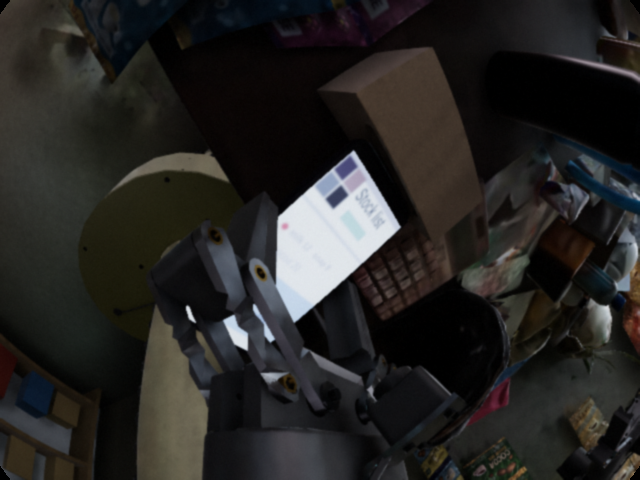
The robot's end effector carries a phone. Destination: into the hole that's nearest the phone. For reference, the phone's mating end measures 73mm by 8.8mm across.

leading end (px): [389, 178]
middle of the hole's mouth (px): [394, 174]
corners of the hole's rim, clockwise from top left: [362, 122], [371, 125], [419, 219], [410, 212]
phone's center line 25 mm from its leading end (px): [361, 204]
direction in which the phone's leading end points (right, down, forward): [0.74, -0.67, -0.01]
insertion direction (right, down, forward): [0.79, -0.61, -0.10]
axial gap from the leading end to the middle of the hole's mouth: 0.21 cm
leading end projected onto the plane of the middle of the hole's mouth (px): [392, 176]
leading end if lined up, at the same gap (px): [392, 176]
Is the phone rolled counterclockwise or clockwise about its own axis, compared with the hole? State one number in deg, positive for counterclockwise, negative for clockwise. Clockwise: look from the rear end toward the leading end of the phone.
0
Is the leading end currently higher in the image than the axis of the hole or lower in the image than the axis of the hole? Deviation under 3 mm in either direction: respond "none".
none
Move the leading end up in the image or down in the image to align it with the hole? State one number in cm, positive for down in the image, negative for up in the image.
0.00
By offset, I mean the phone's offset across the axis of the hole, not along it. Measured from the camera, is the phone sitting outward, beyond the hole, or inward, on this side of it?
Outward
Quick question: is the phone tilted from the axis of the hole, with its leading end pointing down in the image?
no
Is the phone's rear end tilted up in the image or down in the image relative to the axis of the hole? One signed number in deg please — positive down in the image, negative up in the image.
4
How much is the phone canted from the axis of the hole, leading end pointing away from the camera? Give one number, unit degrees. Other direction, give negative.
5
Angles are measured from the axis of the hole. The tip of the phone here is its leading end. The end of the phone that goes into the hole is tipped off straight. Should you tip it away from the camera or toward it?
toward
